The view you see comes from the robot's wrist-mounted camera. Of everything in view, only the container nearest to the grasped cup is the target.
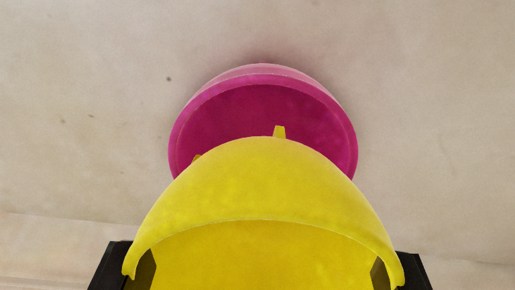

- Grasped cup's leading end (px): (263, 183)
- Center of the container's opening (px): (262, 166)
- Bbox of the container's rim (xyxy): [174, 84, 351, 226]
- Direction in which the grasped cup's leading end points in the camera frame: [0.03, -0.62, 0.78]
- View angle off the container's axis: 38 deg
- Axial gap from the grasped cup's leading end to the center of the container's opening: 4.6 mm
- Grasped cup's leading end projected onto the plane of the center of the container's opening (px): (263, 174)
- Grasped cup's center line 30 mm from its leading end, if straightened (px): (264, 272)

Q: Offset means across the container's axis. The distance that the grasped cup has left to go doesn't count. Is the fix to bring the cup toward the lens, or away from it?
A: Toward the lens, 2.9 mm.

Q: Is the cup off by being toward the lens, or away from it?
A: Away from the lens, 2.9 mm.

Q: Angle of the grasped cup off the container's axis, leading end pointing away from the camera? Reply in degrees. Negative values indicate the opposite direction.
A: -5

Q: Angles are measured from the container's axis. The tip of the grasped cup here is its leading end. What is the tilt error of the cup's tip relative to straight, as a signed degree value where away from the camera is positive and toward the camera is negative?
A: -5°

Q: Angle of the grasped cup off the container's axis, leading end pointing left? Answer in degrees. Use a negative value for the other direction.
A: -1
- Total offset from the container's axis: 2.9 mm
